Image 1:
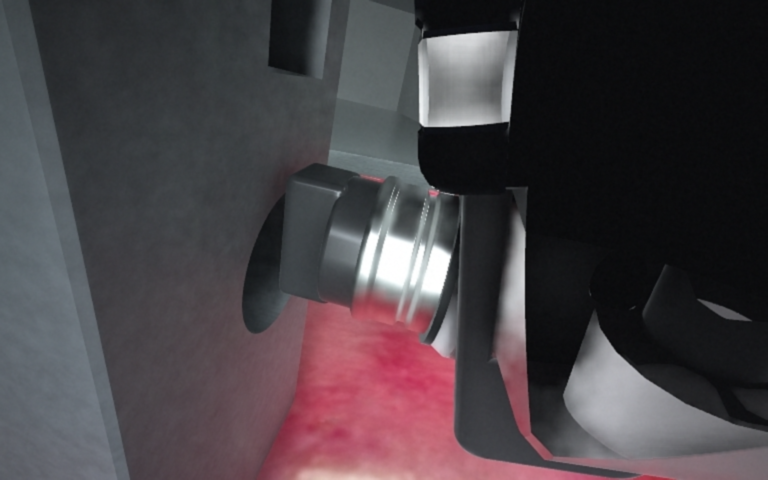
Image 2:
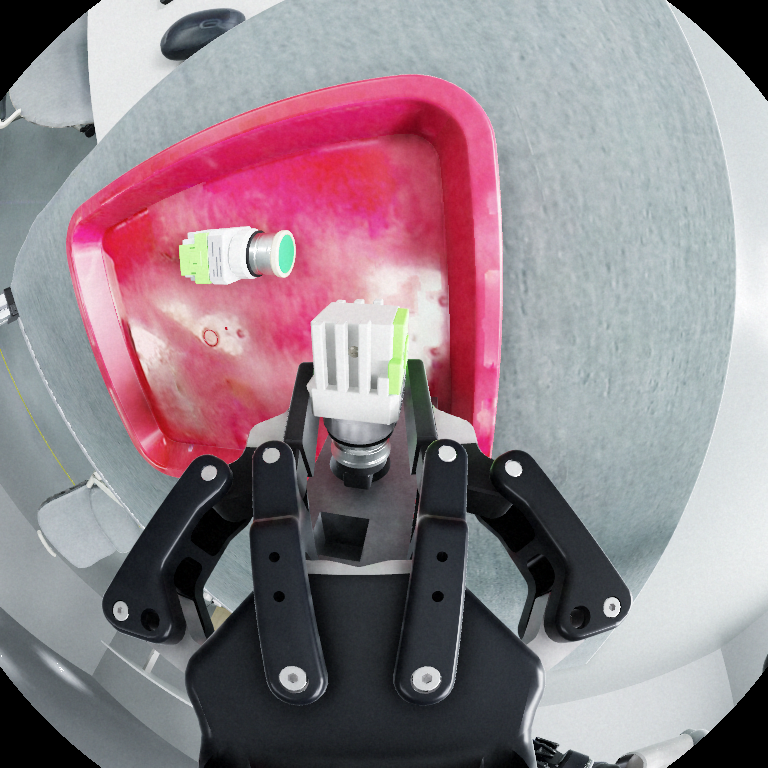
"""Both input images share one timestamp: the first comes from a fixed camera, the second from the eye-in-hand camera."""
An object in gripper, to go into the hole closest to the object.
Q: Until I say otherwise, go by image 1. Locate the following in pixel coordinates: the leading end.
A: (294, 226)
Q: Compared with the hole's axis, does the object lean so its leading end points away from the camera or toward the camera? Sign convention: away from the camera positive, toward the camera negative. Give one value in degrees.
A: 0.7
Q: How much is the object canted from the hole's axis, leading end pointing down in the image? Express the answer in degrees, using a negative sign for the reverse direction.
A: 0.6
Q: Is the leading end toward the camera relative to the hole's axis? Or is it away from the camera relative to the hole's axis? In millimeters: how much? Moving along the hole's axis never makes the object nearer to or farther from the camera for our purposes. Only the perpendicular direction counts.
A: 6 mm toward
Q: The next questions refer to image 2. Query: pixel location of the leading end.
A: (361, 472)
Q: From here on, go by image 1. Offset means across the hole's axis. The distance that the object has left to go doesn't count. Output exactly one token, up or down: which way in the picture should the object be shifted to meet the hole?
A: down
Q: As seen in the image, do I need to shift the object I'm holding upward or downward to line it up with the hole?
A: downward
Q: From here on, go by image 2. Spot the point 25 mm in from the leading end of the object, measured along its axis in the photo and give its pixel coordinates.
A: (360, 426)
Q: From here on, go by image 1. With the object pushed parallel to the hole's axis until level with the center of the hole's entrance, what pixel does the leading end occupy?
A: (281, 222)
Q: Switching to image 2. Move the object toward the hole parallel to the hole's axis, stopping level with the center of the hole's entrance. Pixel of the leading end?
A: (361, 475)
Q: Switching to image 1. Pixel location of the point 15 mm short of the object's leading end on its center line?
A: (378, 248)
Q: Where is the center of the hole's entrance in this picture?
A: (283, 259)
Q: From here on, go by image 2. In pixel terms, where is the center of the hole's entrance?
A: (360, 462)
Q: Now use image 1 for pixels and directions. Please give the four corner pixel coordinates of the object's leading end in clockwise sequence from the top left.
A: (283, 173), (312, 159), (301, 263), (275, 294)
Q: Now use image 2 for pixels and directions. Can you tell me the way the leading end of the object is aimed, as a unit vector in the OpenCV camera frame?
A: [-0.03, 0.87, 0.50]
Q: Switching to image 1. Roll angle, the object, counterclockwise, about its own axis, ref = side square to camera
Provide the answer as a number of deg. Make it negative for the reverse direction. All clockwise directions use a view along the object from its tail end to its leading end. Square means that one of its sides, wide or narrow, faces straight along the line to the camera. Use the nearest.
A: 26.9
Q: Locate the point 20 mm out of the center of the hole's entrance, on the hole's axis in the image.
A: (384, 287)
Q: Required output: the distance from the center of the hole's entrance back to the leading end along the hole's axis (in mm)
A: 2
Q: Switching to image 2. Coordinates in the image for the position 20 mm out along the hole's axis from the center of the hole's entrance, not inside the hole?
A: (359, 427)
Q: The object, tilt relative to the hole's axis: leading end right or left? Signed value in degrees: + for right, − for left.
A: -0.1
